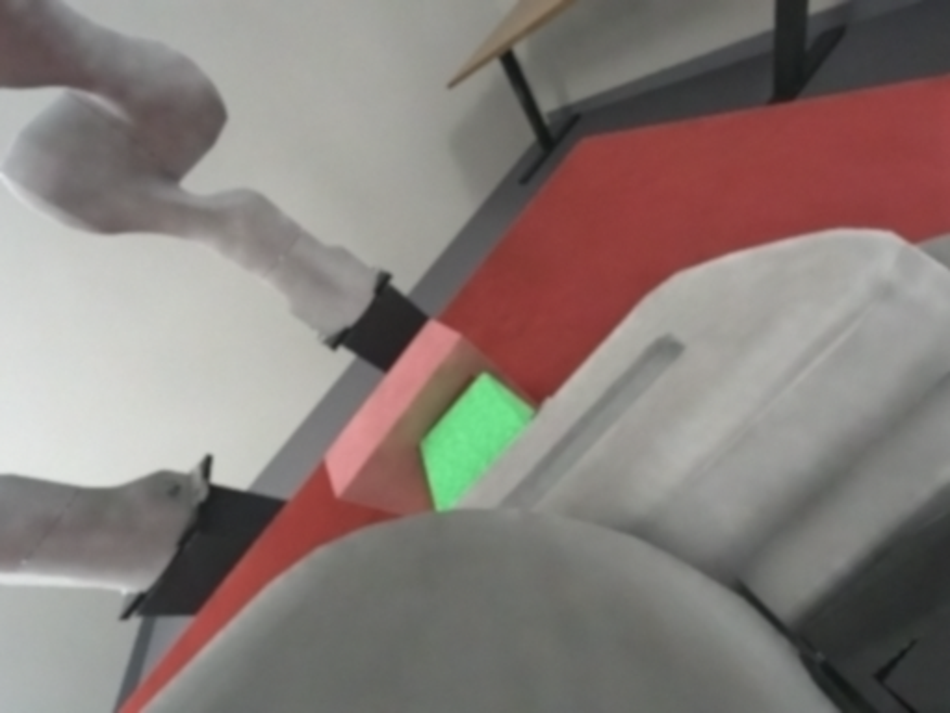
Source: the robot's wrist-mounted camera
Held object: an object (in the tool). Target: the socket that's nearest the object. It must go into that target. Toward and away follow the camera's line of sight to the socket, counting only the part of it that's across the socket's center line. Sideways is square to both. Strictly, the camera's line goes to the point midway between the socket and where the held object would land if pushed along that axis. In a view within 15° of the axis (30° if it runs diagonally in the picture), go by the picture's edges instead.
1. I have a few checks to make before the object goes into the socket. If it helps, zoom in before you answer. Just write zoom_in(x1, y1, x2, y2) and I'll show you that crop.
zoom_in(380, 320, 570, 510)
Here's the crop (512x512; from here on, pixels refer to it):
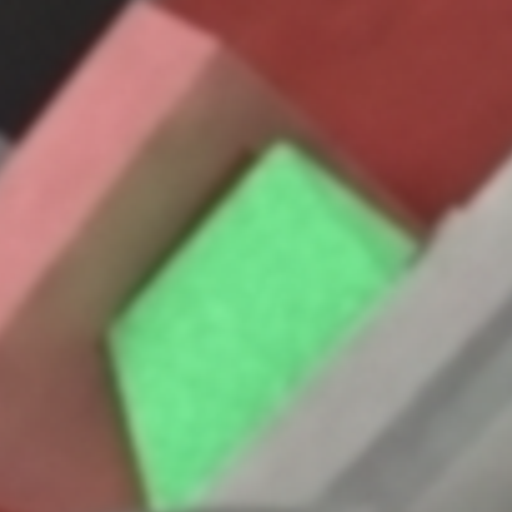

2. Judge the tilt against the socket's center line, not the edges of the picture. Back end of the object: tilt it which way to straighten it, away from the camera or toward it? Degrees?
Away from the camera, 9°

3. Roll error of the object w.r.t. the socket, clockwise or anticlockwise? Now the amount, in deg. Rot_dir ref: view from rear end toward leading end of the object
Anticlockwise, 2 degrees

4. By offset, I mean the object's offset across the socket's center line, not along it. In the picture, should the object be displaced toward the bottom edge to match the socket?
Yes

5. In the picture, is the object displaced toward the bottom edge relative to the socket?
No

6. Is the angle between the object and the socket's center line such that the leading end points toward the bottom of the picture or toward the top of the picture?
Up

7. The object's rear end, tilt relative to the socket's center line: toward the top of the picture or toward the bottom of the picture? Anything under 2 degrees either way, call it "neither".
Down

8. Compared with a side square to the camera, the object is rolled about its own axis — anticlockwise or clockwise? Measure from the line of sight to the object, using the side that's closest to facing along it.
Anticlockwise

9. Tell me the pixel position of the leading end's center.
(280,294)

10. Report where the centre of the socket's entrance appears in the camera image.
(248,290)

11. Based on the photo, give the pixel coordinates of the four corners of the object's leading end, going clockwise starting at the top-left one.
(279,138), (436,261), (281,425), (105,331)

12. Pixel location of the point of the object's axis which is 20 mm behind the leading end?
(312,349)

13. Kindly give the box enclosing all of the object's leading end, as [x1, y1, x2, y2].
[105, 138, 436, 425]

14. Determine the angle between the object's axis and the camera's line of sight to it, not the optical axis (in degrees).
41 degrees

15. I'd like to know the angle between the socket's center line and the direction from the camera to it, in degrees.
47 degrees

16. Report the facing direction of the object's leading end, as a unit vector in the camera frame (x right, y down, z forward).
[-0.31, -0.38, 0.87]

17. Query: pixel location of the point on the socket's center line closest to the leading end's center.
(274,313)

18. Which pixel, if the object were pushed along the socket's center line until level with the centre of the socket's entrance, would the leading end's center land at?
(254,271)

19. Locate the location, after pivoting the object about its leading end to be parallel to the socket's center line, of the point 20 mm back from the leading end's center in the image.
(335,341)
